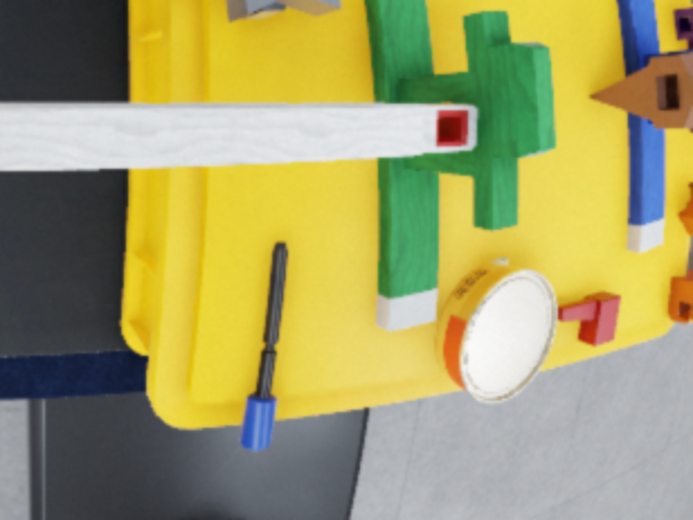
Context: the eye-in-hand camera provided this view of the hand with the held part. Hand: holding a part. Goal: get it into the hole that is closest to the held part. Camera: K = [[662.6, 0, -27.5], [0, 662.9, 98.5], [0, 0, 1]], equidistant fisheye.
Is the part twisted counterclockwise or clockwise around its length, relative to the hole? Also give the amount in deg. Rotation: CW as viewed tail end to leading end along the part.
clockwise, 4.4 degrees
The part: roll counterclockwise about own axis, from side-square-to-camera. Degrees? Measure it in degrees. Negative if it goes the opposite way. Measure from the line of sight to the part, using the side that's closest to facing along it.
-5.2
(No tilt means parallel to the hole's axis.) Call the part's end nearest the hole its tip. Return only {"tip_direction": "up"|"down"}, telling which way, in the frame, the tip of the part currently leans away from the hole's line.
{"tip_direction": "down"}
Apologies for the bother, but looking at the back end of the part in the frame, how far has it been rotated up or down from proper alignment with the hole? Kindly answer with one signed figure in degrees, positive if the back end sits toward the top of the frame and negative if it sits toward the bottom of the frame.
+3.8°
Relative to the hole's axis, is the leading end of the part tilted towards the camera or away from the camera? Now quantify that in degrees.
away, 10.1 degrees
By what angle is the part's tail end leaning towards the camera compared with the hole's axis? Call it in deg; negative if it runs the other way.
10.1
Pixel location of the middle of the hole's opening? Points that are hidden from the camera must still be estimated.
x=667, y=92
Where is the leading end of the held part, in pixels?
x=466, y=126
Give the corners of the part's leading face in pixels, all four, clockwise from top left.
x=455, y=105, x=478, y=107, x=476, y=147, x=453, y=143
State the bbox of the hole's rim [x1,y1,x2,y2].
[655, 74, 679, 110]
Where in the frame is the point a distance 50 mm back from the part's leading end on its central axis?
x=383, y=128
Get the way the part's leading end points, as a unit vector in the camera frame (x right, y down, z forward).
[0.99, 0.00, 0.12]
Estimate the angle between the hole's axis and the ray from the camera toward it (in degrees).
33.0 degrees
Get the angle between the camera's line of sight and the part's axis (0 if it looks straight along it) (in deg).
40.6 degrees
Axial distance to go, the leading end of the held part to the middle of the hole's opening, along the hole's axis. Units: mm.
Hard to tell from this far: roughly 132 to 175 mm. A closer look would settle it.
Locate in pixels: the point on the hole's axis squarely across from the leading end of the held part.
x=462, y=125
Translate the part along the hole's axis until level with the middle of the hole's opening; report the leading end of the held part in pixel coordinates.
x=670, y=92
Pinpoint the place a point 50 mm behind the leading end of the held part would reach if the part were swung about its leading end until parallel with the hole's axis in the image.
x=371, y=139
